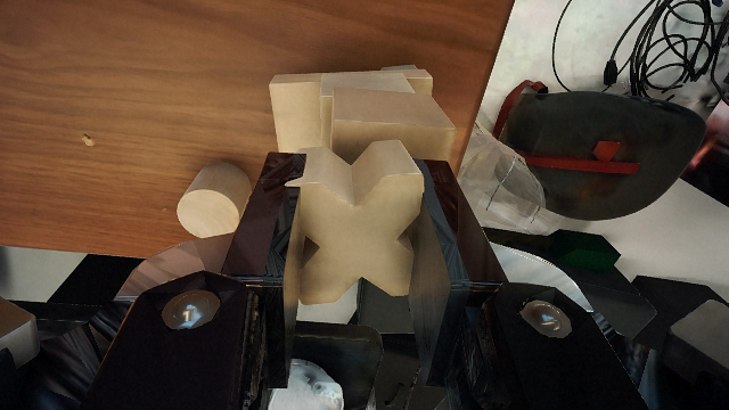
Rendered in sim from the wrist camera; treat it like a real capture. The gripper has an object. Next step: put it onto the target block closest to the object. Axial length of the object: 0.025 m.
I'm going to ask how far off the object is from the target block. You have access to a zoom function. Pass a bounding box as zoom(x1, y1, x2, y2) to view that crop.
zoom(190, 10, 530, 350)
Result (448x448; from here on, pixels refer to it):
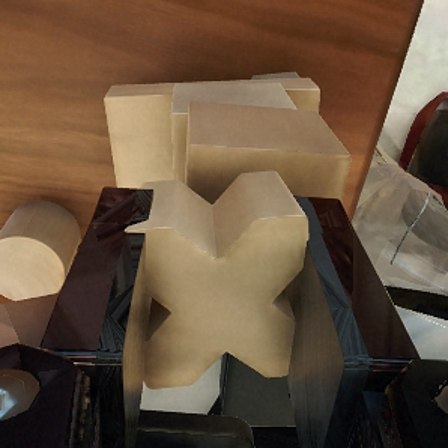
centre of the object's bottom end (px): [215, 241]
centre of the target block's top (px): [262, 223]
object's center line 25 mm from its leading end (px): [221, 308]
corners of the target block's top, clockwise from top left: [187, 143], [354, 154], [323, 289], [180, 284]
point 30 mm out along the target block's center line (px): [288, 325]
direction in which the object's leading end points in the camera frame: [-0.06, -0.38, 0.92]
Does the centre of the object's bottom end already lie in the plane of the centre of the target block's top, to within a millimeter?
no
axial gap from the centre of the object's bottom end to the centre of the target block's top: 5 mm
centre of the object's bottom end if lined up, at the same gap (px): [265, 237]
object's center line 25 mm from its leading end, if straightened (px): [223, 332]
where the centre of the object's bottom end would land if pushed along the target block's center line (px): [214, 227]
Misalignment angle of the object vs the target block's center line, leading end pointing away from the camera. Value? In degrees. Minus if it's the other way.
9.1
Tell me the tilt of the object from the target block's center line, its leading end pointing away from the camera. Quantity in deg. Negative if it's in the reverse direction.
9.1
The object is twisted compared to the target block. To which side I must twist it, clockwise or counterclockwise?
Clockwise
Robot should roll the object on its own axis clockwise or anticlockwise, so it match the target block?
clockwise
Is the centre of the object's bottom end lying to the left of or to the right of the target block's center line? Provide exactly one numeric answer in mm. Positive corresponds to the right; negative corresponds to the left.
-9
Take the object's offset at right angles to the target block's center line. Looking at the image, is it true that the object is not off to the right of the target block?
Yes
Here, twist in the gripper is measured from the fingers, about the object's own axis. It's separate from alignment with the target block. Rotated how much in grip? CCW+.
+8.7°
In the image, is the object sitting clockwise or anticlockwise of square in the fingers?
anticlockwise
